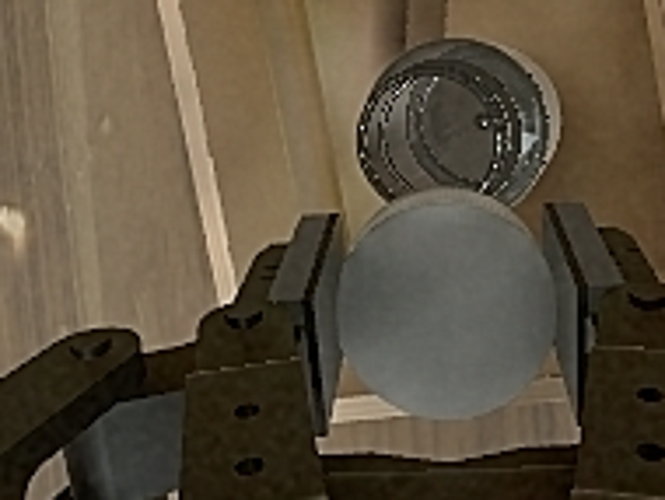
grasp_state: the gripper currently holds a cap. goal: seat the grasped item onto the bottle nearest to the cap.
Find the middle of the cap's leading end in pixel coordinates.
[444, 285]
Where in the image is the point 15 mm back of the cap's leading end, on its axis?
[445, 307]
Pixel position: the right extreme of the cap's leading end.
[546, 286]
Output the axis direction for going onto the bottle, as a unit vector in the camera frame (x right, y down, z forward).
[0.24, -0.12, 0.96]
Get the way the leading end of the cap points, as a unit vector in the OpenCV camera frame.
[0.04, -0.12, 0.99]
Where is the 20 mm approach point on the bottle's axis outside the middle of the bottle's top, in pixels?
[405, 151]
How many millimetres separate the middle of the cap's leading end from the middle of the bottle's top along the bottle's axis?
Hard to tell when looking along the axis: probably 22 to 42 mm. A side view would help.
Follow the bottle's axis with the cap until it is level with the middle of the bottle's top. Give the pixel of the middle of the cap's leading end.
[472, 251]
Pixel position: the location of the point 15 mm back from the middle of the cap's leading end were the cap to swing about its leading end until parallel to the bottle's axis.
[427, 307]
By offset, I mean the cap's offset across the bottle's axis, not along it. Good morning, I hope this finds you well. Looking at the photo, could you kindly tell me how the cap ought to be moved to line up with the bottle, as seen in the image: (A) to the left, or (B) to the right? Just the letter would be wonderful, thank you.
A
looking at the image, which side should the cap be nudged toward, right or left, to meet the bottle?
left
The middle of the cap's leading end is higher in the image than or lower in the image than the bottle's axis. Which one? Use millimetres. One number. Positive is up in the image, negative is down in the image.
-23.4
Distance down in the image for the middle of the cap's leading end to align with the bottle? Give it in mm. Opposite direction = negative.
-23.4
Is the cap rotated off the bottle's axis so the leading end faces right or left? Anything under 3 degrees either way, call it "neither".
Left
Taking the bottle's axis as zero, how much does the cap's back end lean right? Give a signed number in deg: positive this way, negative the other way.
11
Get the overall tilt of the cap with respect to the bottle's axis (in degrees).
11 degrees
